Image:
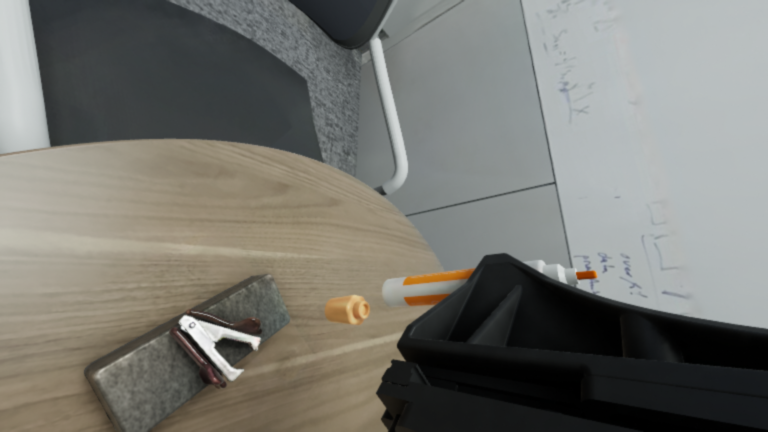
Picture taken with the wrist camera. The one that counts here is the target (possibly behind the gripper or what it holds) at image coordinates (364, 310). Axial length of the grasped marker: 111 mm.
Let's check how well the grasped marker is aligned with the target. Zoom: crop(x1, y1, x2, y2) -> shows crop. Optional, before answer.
crop(340, 240, 450, 350)
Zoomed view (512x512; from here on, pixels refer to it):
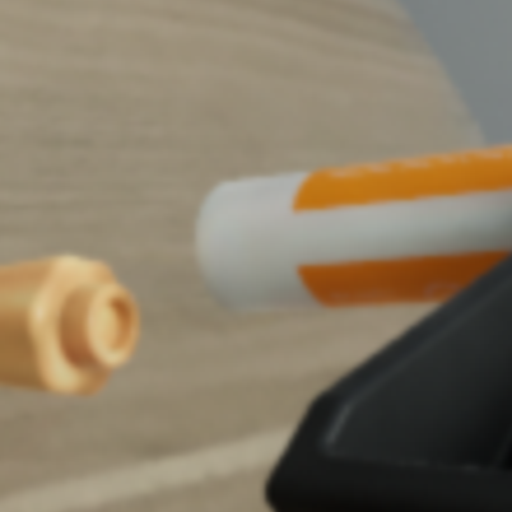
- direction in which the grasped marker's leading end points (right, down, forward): [-0.76, 0.23, 0.61]
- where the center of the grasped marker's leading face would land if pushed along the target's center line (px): (168, 249)
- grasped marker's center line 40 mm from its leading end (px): (490, 224)
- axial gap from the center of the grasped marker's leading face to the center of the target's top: 12 mm
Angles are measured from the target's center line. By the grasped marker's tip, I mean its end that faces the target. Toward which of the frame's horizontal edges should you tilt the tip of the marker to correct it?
Toward the top edge
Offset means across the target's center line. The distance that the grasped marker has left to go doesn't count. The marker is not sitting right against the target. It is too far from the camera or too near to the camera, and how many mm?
Too far from the camera, by 11 mm.
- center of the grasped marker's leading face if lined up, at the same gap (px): (184, 325)
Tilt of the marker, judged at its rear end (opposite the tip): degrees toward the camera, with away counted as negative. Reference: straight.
2.8°
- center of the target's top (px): (116, 325)
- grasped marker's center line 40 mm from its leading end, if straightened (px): (499, 234)
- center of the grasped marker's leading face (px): (234, 246)
